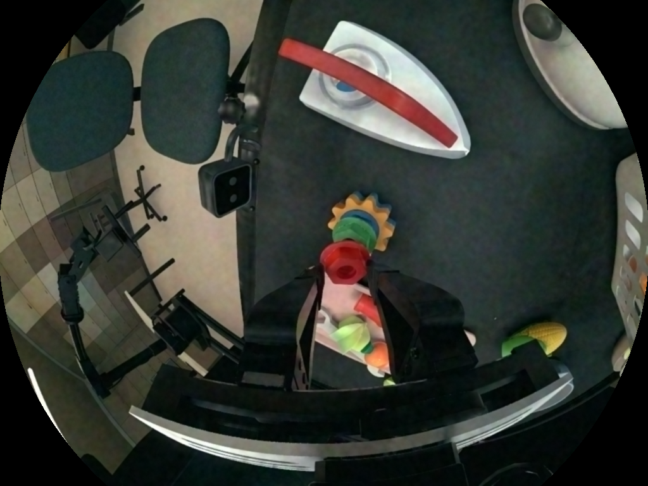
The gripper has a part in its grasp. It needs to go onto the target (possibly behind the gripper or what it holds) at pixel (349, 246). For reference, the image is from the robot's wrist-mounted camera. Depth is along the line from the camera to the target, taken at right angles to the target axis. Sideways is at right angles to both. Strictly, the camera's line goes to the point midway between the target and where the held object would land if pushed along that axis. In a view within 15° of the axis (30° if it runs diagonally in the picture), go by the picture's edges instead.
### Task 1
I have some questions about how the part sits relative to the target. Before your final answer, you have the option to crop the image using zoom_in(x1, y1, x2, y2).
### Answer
zoom_in(310, 210, 410, 310)
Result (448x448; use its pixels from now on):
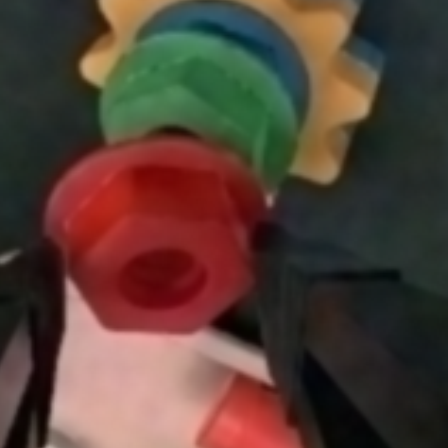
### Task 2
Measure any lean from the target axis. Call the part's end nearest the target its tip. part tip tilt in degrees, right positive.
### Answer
-24
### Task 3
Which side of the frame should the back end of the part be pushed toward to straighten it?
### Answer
Left
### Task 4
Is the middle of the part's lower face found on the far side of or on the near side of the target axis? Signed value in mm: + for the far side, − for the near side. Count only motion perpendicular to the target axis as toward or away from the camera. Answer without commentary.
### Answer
+4
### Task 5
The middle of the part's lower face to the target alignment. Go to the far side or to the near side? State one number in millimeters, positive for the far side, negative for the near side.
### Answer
-4
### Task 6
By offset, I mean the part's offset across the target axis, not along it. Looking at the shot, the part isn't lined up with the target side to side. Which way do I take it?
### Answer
Left
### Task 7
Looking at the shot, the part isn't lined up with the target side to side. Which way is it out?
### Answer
Right
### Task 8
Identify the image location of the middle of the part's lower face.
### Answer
(156, 220)
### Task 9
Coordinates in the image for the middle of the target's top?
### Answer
(175, 161)
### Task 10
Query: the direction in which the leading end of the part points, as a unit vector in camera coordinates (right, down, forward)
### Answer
[-0.01, -0.63, 0.78]
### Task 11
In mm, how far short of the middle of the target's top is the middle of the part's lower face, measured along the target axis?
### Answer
10 mm
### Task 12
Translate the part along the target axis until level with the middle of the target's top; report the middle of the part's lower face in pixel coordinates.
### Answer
(176, 186)
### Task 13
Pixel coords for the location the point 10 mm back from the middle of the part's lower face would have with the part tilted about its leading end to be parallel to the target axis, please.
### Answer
(133, 259)
